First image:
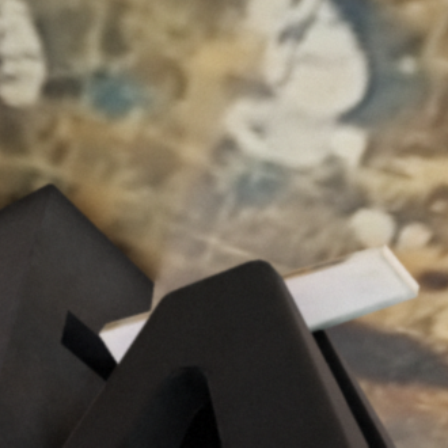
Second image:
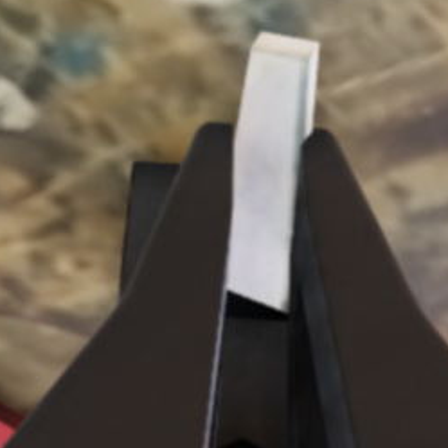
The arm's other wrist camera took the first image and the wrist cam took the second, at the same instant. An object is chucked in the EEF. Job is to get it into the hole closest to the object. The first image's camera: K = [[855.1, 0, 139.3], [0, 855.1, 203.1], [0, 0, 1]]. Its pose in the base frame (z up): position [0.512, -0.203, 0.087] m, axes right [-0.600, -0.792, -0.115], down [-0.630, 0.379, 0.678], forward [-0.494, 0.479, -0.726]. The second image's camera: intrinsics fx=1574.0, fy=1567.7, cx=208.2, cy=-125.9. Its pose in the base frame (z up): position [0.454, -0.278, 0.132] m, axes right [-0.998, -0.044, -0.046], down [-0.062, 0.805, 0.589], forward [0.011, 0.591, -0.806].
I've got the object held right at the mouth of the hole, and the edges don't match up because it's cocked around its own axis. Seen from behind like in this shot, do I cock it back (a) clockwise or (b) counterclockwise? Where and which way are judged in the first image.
b
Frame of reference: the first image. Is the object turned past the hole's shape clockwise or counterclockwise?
clockwise
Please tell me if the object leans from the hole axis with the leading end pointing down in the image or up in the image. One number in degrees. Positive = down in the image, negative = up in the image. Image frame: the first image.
-2.1
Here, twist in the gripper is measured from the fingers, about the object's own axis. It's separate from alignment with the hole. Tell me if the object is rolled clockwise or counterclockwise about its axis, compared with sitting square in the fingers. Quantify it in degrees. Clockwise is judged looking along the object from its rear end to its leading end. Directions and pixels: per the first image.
clockwise, 23.1 degrees
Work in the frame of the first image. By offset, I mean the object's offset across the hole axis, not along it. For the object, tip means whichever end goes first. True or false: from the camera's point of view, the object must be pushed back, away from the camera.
True
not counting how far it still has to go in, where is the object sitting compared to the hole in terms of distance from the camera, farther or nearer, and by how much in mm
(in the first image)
nearer, 1.3 mm
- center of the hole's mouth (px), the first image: (94, 352)
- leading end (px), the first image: (120, 359)
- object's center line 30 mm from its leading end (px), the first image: (338, 289)
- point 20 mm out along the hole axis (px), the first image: (224, 302)
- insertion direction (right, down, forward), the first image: [-0.79, 0.38, 0.48]
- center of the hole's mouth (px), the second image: (246, 298)
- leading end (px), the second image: (253, 290)
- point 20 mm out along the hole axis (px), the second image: (258, 173)
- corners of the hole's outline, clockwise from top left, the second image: (192, 276), (302, 282), (302, 322), (190, 315)
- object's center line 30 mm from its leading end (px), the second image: (277, 97)
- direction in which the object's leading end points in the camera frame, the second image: [-0.06, 0.78, 0.62]
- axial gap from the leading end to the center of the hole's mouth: 4.3 mm
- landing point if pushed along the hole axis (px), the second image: (251, 316)
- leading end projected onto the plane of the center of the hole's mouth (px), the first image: (94, 369)
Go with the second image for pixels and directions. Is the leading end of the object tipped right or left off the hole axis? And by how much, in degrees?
left, 1.1 degrees
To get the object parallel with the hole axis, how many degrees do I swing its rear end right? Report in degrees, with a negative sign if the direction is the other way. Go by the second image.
-1.1
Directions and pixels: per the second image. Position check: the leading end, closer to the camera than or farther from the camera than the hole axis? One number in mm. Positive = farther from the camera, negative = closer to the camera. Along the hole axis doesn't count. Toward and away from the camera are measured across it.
-2.3
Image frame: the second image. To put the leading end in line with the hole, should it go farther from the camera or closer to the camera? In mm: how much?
farther, 2.3 mm
